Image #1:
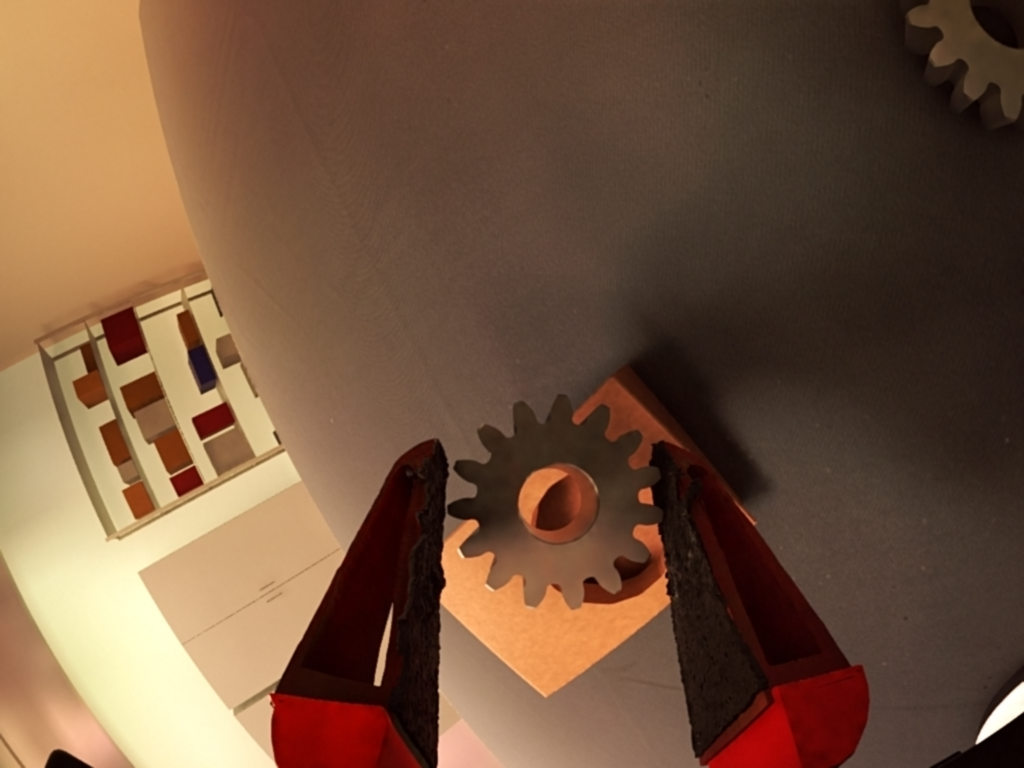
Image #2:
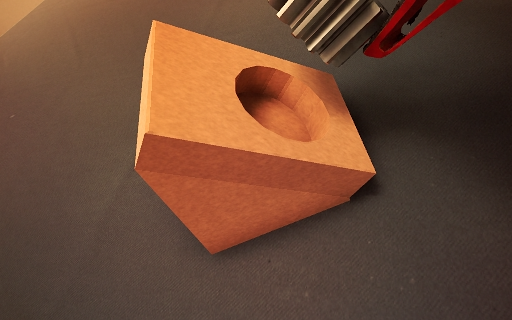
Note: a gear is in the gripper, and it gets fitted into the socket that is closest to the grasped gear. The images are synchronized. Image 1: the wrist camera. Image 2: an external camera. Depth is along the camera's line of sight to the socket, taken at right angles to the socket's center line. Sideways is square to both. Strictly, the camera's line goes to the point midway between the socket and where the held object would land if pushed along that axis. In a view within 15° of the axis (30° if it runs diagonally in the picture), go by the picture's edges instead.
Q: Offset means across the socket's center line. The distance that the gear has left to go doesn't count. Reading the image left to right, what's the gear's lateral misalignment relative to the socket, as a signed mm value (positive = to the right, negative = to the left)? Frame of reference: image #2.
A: -8.1 mm

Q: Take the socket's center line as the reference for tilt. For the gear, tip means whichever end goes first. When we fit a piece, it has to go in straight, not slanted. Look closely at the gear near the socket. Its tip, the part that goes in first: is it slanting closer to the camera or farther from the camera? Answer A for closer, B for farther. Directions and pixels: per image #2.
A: A

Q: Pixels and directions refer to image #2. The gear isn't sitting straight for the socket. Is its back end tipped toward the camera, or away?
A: Away

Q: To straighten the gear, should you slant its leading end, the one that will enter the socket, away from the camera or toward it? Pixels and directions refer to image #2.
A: away

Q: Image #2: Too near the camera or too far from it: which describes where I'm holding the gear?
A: Too far from it.

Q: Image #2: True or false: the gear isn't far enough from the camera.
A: False

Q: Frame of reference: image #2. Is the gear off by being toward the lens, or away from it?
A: Away from the lens, 19.6 mm.

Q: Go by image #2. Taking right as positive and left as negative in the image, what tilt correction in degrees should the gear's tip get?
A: 13°

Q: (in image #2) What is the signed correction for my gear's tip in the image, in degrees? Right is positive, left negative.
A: 13°
